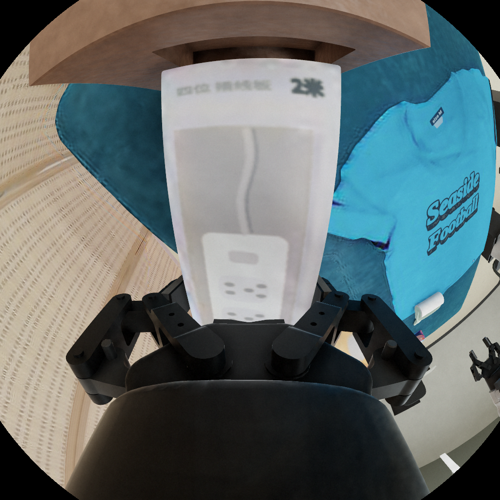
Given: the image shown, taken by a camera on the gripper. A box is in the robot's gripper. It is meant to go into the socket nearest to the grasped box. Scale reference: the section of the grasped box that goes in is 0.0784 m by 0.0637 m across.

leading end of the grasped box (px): x=254, y=77
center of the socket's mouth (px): x=253, y=57
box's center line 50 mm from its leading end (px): x=253, y=160
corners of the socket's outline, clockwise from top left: x=150, y=51, x=356, y=49, x=314, y=73, x=194, y=75
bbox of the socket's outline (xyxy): [150, 49, 356, 75]
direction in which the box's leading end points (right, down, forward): [0.01, -0.87, -0.50]
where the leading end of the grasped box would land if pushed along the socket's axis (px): x=253, y=59

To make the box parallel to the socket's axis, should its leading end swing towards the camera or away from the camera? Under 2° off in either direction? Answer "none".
towards

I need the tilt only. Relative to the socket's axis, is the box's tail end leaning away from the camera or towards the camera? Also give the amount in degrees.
towards, 6.3°

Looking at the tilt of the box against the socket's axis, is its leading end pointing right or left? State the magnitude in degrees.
right, 1.3°

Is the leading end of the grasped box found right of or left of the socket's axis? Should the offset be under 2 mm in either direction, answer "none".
none

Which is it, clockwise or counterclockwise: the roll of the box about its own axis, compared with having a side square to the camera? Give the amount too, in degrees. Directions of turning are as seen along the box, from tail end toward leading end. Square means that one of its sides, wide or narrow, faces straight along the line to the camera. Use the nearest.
counterclockwise, 6.0°

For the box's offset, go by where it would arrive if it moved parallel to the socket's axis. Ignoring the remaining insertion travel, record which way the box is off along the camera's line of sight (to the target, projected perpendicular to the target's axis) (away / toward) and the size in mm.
Away, 4.7 mm

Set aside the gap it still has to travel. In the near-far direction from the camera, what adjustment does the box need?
Move it nearer the camera.

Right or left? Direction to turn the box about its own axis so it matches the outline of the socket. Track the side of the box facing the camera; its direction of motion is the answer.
right

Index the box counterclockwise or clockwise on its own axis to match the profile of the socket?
clockwise
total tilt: 6.5°
